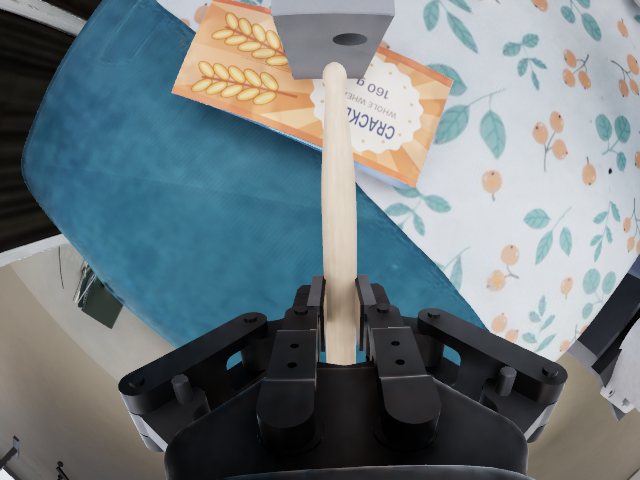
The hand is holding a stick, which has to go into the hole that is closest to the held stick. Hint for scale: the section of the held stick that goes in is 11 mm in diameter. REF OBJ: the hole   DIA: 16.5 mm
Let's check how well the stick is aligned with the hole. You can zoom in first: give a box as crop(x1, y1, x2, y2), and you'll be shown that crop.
crop(270, 20, 400, 150)
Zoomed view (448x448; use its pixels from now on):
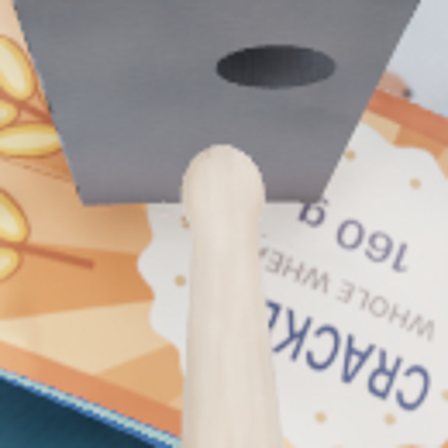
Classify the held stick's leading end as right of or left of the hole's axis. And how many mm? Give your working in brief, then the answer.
Leading end at (220, 147), hole at (276, 67)
Gap along the axis ≈ 12.1 mm
Pushed straight in, it lands at (218, 68)
Its miss has a component of 57.7 px left
Scale that way ≈ 7.33 px/mm
Offset = 57.7 / 7.33 = 7.9 mm
Final answer: 7.9 mm left
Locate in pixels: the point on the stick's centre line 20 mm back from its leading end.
(226, 285)
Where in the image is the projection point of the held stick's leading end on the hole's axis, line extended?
(279, 146)
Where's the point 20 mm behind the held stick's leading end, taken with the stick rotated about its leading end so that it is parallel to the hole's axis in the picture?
(224, 286)
